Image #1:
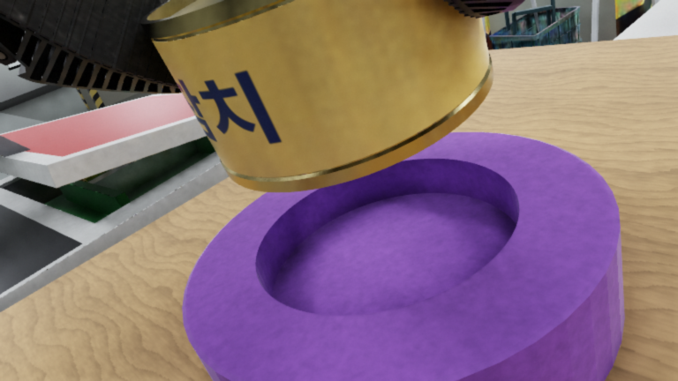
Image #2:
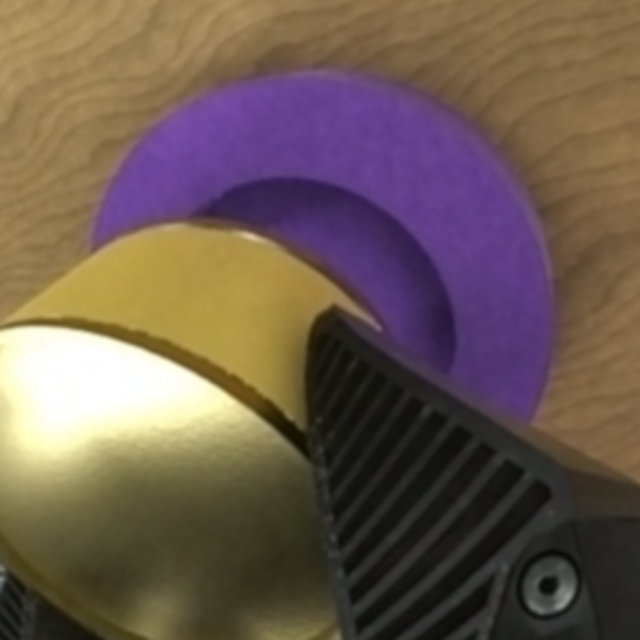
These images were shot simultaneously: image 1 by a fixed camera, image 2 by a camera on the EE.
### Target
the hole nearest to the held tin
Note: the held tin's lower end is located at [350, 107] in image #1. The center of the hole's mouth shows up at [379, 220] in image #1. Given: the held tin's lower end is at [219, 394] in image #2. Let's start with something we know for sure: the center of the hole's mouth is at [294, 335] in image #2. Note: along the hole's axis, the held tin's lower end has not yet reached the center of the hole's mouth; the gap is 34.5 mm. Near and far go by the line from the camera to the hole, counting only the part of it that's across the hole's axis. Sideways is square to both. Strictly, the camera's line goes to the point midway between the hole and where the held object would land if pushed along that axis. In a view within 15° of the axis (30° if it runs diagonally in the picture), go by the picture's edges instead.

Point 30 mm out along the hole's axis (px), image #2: [242, 397]
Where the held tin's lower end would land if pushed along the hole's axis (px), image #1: [383, 213]
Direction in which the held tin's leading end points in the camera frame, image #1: [0.35, 0.79, 0.51]
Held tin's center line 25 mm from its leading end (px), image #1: [316, 17]
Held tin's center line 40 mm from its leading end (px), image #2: [120, 537]
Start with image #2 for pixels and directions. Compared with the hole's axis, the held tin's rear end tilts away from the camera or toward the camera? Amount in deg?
Away, 2 degrees
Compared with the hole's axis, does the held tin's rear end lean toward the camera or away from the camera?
Away
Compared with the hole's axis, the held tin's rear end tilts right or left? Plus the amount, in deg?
Right, 6 degrees
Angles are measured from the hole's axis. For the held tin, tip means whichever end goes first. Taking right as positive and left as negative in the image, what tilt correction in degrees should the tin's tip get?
6°
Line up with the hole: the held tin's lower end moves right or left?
Right
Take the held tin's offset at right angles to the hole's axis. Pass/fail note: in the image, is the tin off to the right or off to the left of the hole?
Off to the left
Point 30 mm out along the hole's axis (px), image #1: [351, 128]
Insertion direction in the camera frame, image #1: [0.29, 0.85, 0.43]
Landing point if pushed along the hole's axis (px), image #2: [283, 324]
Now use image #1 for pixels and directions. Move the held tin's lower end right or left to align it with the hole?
Left
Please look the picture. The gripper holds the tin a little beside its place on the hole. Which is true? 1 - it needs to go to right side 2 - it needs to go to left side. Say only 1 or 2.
2
